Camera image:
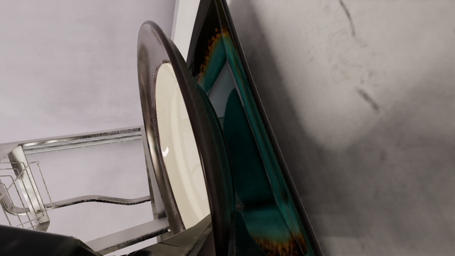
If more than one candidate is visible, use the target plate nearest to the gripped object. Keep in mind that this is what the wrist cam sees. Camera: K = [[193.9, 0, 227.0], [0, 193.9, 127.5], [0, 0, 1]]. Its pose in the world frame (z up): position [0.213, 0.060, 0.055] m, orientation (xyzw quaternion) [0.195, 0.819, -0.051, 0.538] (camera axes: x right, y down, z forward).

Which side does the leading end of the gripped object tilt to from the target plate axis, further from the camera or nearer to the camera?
Further
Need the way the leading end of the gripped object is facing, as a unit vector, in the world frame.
[0.02, -0.07, -1.00]
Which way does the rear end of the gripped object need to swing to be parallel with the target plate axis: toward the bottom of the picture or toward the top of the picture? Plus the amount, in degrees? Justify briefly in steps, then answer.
Leading end at (196, 156)
30 mm back along its center line: (164, 164)
If it were straight, that would be at (164, 162)
The difference has a component of 2.2 px toward the bottom of the picture
At about 1.12 px/mm, that's 2.2 / 1.12 = 2.0 mm
Its rear end leans asin(2.0 / 30) = 4° that way, so its leading end points toward the top of the picture
=> Up, 4°
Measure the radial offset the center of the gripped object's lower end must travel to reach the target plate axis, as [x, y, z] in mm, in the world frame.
[-1.9, 1.6, 0.0]
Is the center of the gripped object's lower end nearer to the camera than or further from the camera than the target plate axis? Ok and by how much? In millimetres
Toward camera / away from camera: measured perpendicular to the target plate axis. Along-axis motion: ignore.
Can't tell exactly from this view: somewhere between 1.0 mm nearer and 13.0 mm further. A closer look or another angle would help.
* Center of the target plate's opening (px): (211, 154)
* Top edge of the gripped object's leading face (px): (179, 84)
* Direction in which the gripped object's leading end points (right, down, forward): [0.87, -0.18, 0.45]
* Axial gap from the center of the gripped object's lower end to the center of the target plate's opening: 14.5 mm
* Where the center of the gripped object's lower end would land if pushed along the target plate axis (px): (210, 153)
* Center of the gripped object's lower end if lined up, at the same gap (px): (197, 157)
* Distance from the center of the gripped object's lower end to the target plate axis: 2.5 mm
